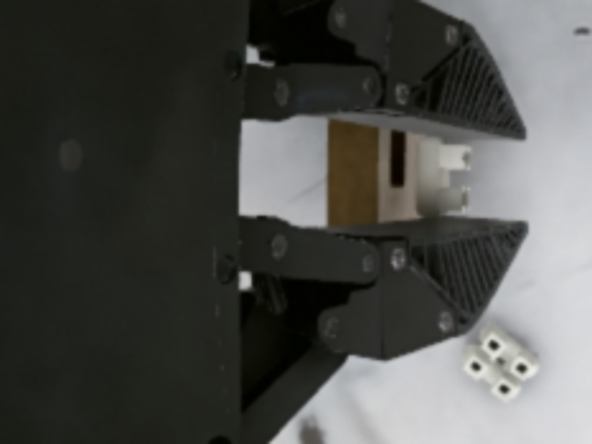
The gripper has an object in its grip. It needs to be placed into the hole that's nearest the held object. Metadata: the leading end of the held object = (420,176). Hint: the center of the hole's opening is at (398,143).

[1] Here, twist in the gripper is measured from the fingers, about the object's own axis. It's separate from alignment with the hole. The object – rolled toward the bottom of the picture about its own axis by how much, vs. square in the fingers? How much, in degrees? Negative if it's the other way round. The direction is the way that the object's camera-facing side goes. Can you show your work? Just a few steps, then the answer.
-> Across its leading end, its midline runs from (419,215) to (421,138)
Square in the fingers, that would run from (419,215) to (421,138)
So it's rolled about 0°
So: 0

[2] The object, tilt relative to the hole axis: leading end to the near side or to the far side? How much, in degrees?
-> 0°

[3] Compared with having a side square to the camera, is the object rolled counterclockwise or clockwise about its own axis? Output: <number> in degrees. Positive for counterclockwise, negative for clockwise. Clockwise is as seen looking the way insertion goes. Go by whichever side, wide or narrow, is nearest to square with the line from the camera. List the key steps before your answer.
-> Across its leading end, its midline runs from (419,215) to (421,138)
Square to the camera, that would run from (419,215) to (421,138)
So it's rolled about 0°
So: 0
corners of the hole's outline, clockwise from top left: (392,95), (407,103), (405,187), (389,188)
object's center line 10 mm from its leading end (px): (453,178)
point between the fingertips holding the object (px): (485,179)
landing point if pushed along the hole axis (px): (400,176)
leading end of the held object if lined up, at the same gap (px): (418,144)
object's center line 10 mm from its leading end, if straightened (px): (453,177)
